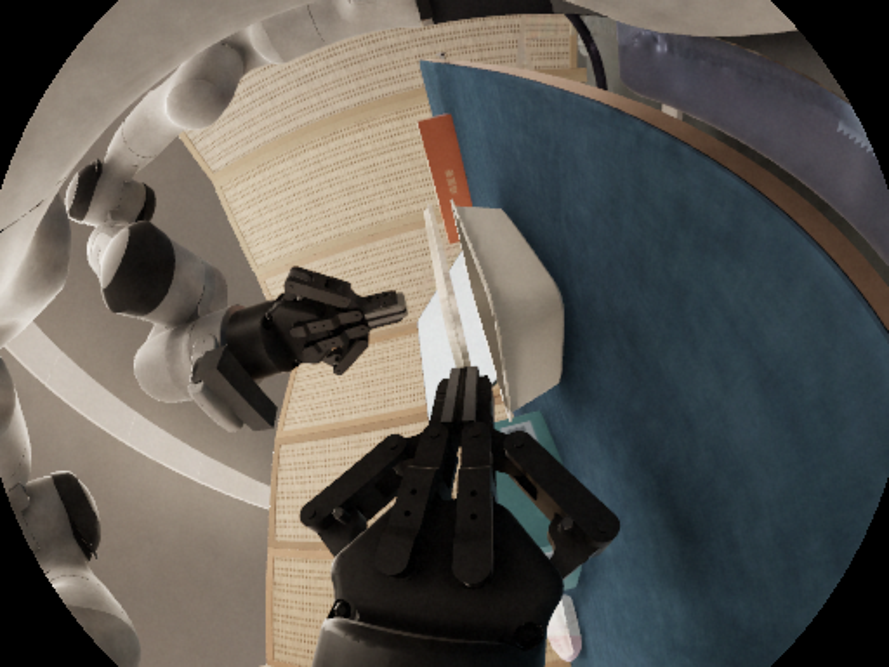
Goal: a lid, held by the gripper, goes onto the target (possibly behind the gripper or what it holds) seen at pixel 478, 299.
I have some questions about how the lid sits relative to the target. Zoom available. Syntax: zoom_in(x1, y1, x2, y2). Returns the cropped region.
zoom_in(320, 130, 690, 500)
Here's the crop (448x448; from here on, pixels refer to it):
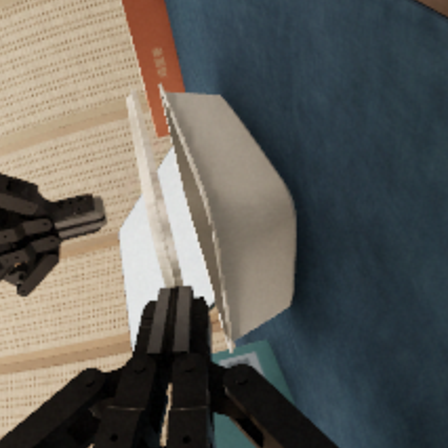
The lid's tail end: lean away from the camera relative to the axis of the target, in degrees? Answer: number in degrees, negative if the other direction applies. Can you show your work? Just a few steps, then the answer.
If it were straight, the lid would be seen about 91° from end-on
It's seen about 90° from end-on
Its tail end leans 91 - 90 = 1° towards the camera, so its leading end points away from the camera
Answer: -1
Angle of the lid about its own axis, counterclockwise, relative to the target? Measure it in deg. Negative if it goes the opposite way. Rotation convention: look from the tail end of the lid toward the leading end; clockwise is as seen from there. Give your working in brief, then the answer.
Across its leading end, its midline runs from (144, 123) to (180, 278)
Matched to the target, that would run from (145, 124) to (180, 277)
So it's rolled about 1° counterclockwise
Answer: 1
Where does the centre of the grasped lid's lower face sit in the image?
(165, 212)
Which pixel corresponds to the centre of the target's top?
(192, 205)
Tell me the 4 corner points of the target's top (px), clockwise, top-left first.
(155, 74), (212, 217), (233, 370), (184, 200)
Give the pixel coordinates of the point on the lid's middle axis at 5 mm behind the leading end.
(158, 214)
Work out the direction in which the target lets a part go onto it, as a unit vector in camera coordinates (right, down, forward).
[0.97, -0.24, -0.07]
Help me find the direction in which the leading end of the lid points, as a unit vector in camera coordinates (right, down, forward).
[0.97, -0.23, -0.05]
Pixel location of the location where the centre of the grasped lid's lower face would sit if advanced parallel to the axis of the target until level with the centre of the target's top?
(193, 205)
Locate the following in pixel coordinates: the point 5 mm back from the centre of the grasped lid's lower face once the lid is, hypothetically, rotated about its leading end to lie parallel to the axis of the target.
(158, 214)
